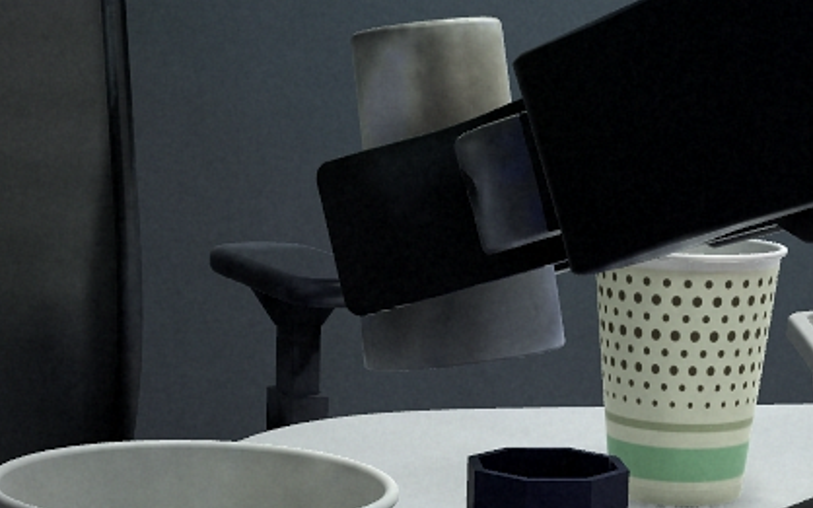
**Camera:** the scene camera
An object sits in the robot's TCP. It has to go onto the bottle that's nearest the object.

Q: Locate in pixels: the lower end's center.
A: [465, 357]
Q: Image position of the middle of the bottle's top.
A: [548, 463]
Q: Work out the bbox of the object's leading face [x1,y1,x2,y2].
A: [365, 342, 565, 372]
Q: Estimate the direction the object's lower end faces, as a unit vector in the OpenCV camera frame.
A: [0.12, 0.99, 0.10]
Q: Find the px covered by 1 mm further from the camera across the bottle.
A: 1.5
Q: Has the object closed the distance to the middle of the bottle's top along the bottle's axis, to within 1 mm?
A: No
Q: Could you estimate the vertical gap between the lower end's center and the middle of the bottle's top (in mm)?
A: 13.5 mm
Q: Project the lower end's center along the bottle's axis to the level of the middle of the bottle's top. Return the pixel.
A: [462, 449]
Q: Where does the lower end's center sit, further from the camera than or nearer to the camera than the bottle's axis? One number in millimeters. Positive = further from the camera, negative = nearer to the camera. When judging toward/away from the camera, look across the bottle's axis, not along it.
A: 7.5
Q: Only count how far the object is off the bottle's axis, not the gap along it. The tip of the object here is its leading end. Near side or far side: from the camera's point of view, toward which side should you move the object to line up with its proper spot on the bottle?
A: Near side
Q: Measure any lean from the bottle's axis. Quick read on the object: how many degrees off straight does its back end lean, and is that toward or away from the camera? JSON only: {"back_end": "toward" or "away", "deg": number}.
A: {"back_end": "away", "deg": 4}
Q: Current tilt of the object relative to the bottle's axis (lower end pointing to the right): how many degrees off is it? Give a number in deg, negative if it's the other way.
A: 9
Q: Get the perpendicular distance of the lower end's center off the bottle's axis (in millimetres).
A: 14.3 mm
